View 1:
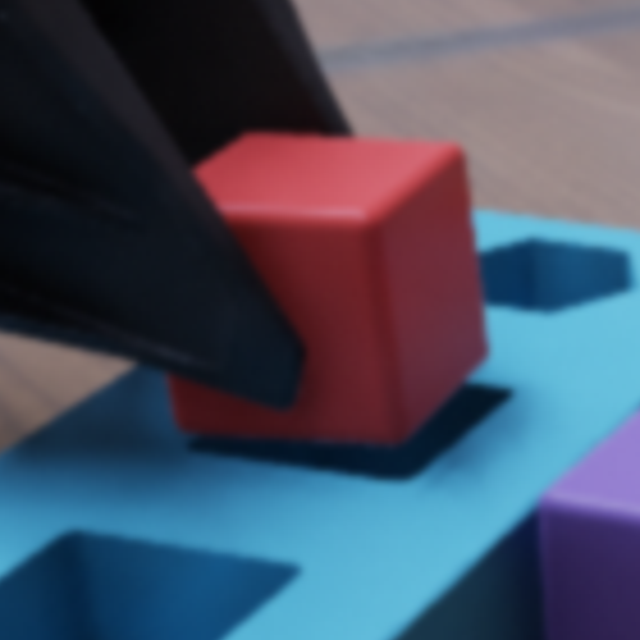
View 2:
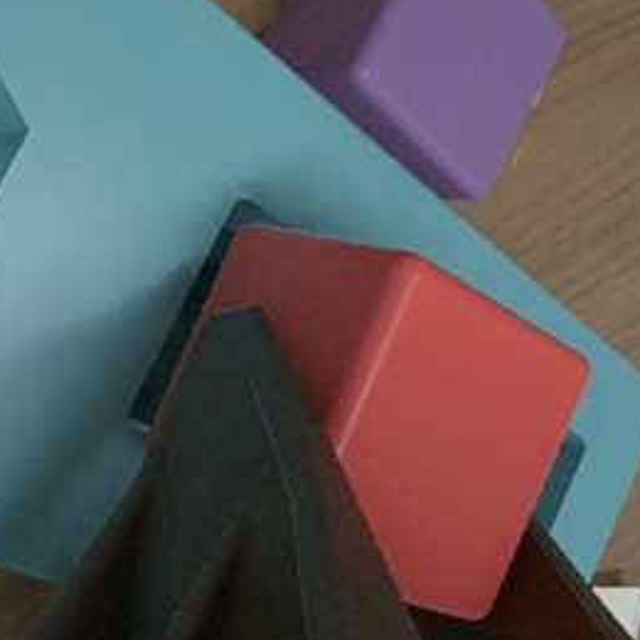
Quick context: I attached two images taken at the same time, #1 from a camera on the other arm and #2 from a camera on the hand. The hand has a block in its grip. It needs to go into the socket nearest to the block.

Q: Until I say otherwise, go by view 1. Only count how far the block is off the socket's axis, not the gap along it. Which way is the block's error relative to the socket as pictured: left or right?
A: Left
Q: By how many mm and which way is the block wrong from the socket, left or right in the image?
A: 2.3 mm left
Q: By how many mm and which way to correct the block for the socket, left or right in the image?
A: 2.3 mm right
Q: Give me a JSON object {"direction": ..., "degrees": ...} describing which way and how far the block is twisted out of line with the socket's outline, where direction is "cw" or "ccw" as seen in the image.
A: {"direction": "ccw", "degrees": 5}
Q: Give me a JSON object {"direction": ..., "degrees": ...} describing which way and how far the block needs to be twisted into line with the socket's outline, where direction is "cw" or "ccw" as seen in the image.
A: {"direction": "cw", "degrees": 5}
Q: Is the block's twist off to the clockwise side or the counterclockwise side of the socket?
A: counterclockwise
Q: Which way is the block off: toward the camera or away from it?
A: Away from the camera, 0.9 mm.
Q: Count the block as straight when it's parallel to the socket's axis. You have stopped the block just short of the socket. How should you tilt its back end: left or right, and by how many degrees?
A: Right, 2°
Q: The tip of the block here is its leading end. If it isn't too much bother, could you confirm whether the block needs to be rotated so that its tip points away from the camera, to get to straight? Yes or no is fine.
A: Yes
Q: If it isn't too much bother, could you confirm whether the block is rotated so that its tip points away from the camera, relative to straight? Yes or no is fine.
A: No
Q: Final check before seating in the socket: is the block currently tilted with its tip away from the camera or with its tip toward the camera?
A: It is tilted with its tip 2° toward the camera.
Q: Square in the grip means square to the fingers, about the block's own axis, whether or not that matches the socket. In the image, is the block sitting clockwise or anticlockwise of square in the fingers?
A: anticlockwise
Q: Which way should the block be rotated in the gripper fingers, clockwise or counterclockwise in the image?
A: Clockwise
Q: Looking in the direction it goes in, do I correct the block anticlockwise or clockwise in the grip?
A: clockwise
